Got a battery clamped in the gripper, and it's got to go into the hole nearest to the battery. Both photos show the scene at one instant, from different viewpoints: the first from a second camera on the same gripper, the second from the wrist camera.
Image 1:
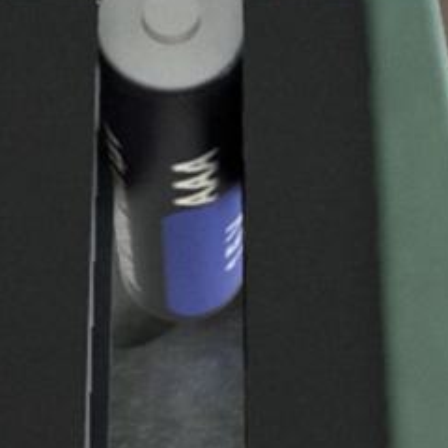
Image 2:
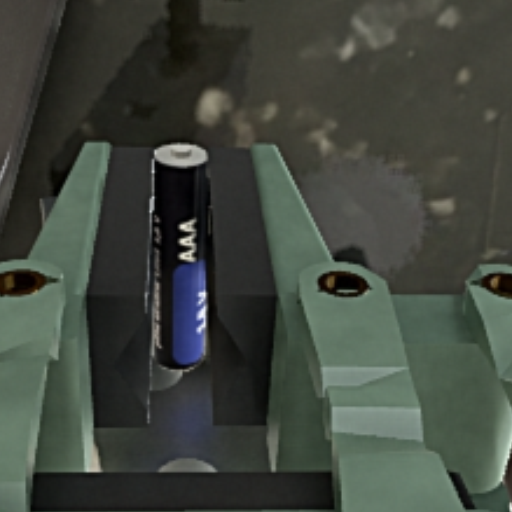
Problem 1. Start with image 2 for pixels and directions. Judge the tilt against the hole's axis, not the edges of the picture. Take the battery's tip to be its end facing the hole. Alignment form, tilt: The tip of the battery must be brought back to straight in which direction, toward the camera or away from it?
The tip must be brought back 8° away from the camera.
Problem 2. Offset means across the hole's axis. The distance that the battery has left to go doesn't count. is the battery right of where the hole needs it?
yes
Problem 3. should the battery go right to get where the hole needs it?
no
